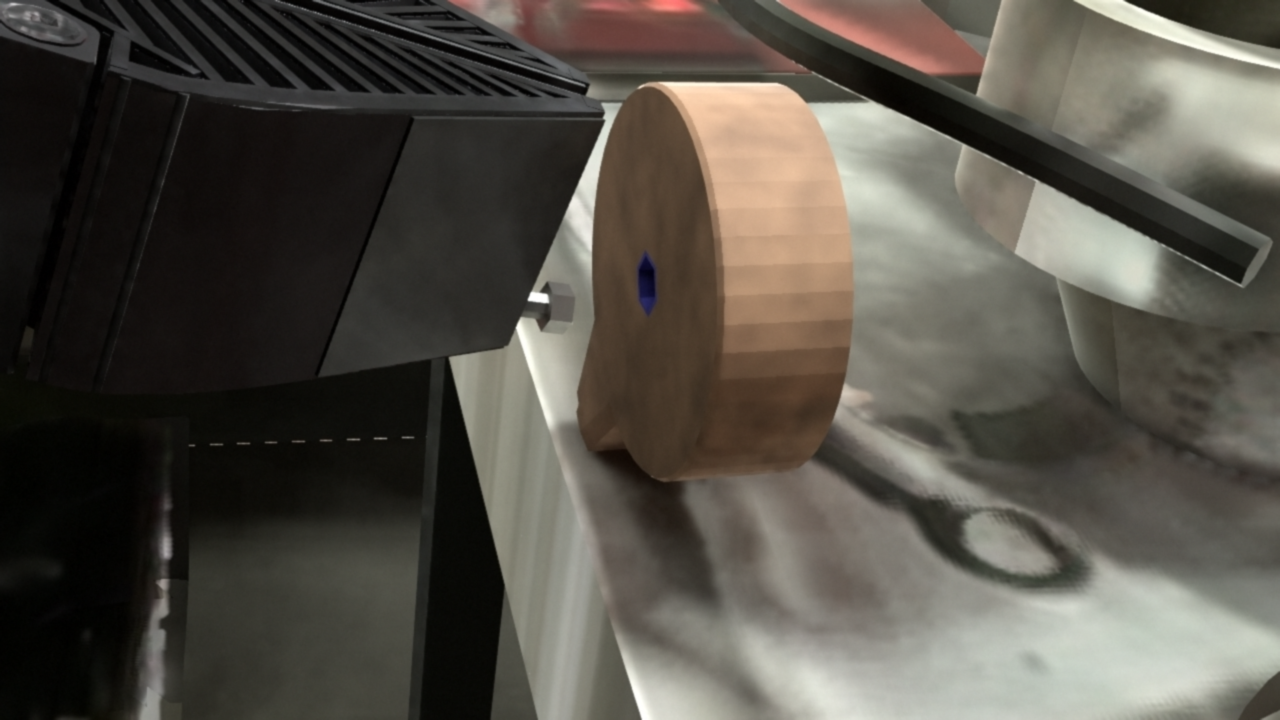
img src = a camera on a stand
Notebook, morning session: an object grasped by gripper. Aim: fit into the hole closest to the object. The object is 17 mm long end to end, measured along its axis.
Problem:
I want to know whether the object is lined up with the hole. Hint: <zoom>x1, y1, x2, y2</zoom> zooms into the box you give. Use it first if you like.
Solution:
<zoom>500, 160, 820, 480</zoom>
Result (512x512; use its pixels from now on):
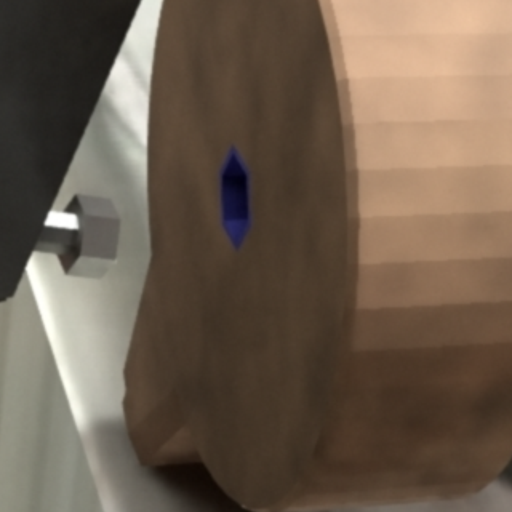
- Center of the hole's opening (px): [235, 198]
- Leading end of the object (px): [105, 239]
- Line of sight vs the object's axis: 69°
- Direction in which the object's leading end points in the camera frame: [0.91, 0.11, 0.40]
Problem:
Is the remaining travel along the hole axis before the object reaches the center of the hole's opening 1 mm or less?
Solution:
No
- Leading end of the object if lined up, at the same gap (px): [69, 204]
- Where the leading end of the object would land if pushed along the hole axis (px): [279, 231]
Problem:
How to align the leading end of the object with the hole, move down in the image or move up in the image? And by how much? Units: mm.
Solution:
Up, 2.4 mm
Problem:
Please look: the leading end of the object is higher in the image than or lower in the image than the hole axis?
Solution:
Lower
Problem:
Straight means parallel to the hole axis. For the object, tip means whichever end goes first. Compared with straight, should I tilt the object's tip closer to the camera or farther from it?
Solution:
Closer to the camera.
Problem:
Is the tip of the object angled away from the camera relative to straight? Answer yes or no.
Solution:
yes
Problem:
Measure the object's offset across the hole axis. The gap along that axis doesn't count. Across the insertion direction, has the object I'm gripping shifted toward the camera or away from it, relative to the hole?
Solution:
It has shifted toward the camera.
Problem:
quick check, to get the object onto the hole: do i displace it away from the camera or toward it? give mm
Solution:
away from the camera, 8.9 mm
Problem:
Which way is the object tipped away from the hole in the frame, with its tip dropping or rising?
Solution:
dropping
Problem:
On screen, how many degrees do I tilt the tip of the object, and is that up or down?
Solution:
9°, up
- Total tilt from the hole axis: 11°
